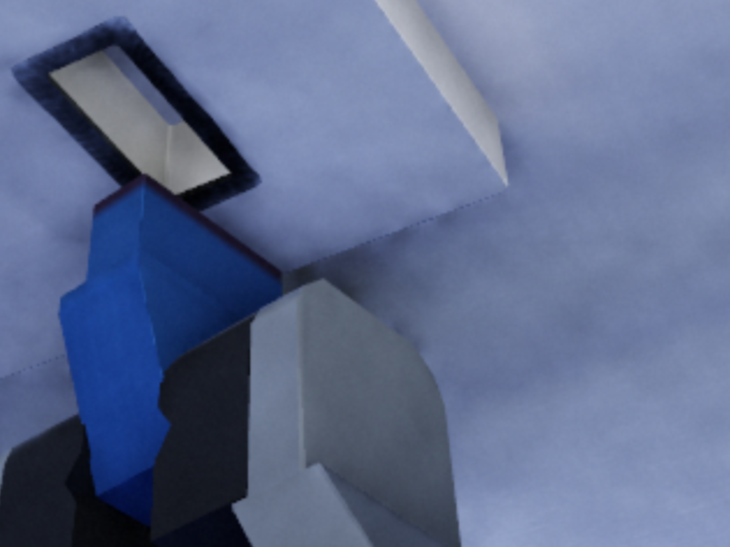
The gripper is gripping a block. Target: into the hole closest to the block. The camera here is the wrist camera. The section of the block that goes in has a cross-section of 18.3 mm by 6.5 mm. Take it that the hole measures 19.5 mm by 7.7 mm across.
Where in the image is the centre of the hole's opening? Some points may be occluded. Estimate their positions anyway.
(142, 128)
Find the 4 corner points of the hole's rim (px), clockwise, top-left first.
(43, 76), (117, 42), (235, 177), (165, 205)
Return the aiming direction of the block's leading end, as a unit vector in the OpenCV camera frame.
[-0.01, -0.63, 0.78]
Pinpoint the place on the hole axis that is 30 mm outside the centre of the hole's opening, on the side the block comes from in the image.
(116, 420)
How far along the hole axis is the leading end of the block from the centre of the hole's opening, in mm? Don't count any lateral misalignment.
4 mm
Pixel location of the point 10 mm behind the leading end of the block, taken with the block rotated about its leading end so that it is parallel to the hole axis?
(185, 329)
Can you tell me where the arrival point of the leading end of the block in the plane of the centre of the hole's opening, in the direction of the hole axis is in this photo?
(191, 206)
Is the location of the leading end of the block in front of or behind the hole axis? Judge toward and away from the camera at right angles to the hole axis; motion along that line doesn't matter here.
Behind
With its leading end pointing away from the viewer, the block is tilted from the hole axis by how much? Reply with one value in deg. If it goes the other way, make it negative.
1
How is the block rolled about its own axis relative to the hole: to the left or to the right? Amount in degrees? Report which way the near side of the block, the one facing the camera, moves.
11° left
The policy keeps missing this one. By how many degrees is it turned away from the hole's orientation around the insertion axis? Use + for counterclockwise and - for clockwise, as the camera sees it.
11°
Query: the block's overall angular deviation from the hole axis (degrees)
1
